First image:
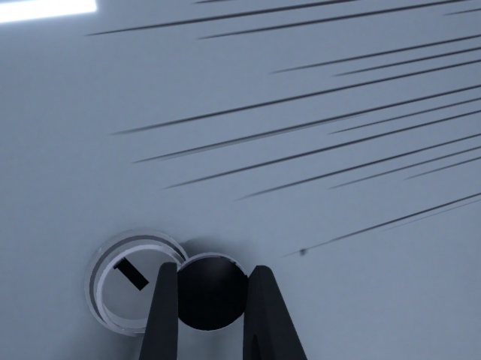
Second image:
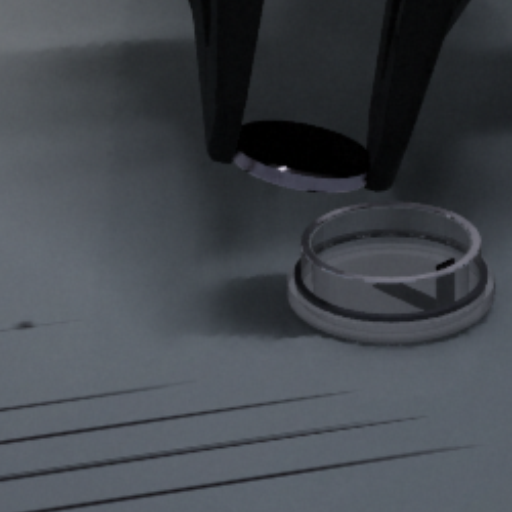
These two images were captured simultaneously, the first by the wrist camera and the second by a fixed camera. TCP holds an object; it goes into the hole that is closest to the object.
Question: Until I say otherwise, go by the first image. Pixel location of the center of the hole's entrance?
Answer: (145, 291)

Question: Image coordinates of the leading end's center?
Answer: (209, 289)

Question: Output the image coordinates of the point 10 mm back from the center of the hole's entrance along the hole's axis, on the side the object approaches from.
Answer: (154, 305)

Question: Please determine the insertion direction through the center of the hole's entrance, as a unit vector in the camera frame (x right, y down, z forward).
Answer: [-0.38, -0.16, 0.91]

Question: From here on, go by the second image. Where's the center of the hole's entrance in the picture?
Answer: (390, 240)

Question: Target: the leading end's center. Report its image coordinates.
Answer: (298, 168)

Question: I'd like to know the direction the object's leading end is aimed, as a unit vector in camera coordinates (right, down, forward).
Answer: [-0.18, 0.92, 0.34]

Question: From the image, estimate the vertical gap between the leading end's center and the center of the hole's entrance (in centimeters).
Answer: 1.36 cm

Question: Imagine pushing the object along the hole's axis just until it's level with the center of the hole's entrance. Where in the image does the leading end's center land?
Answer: (300, 256)

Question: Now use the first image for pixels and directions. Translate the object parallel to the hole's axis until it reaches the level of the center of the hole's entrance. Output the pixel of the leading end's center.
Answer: (192, 271)

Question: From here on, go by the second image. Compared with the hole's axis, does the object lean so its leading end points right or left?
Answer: Left

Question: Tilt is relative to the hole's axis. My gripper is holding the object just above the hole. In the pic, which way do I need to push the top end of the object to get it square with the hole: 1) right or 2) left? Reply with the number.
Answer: 2

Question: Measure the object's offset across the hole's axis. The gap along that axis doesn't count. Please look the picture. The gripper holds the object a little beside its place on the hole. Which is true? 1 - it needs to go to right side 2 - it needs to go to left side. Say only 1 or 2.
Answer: 1

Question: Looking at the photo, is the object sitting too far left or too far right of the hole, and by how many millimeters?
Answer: Too far left, 12.6 mm

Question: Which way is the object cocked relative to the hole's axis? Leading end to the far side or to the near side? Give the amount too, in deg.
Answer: Near side, 4°

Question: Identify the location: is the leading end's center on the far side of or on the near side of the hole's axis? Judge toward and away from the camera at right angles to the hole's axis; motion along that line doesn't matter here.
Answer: Near side

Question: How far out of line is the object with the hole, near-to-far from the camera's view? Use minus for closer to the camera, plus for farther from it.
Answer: -4.8 mm

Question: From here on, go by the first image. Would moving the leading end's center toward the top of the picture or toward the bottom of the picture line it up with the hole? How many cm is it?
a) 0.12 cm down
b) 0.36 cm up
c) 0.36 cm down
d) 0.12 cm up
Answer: c

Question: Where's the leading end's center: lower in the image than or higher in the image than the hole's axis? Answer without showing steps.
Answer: Higher
